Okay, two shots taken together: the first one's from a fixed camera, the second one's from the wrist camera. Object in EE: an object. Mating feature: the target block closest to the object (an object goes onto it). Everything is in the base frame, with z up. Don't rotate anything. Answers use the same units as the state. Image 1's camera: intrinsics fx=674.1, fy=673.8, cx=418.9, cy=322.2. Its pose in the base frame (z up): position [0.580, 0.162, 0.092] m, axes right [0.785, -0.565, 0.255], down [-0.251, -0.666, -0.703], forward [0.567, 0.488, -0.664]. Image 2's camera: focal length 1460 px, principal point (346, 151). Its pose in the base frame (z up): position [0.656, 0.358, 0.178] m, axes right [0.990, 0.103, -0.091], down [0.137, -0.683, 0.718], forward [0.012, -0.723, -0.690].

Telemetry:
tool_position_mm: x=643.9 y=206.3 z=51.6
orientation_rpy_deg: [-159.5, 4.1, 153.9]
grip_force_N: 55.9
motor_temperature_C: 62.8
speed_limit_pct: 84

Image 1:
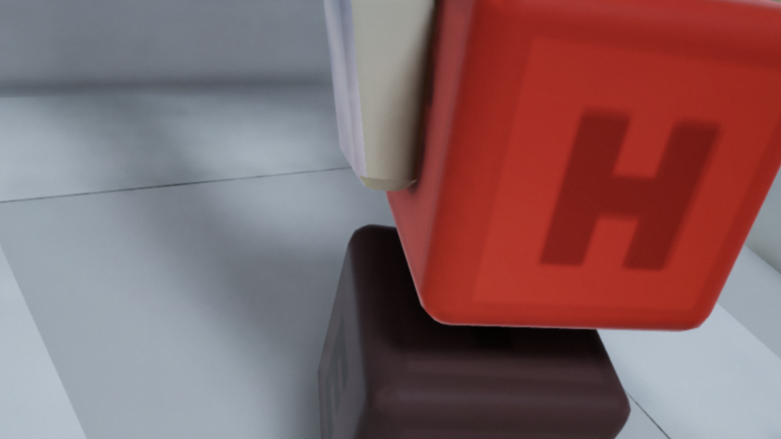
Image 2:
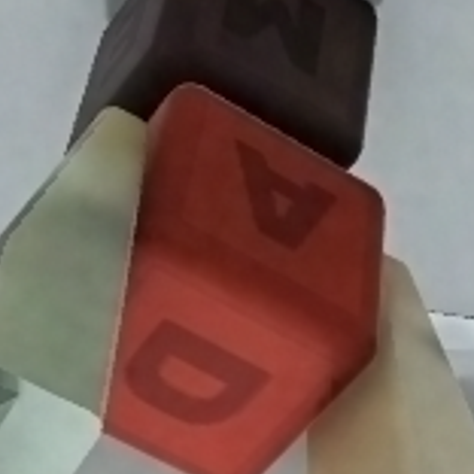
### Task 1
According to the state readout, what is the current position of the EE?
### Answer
x=643.9 y=206.3 z=51.6
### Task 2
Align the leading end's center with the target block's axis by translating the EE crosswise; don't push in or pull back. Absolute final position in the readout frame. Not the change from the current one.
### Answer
x=640.0 y=206.3 z=51.6
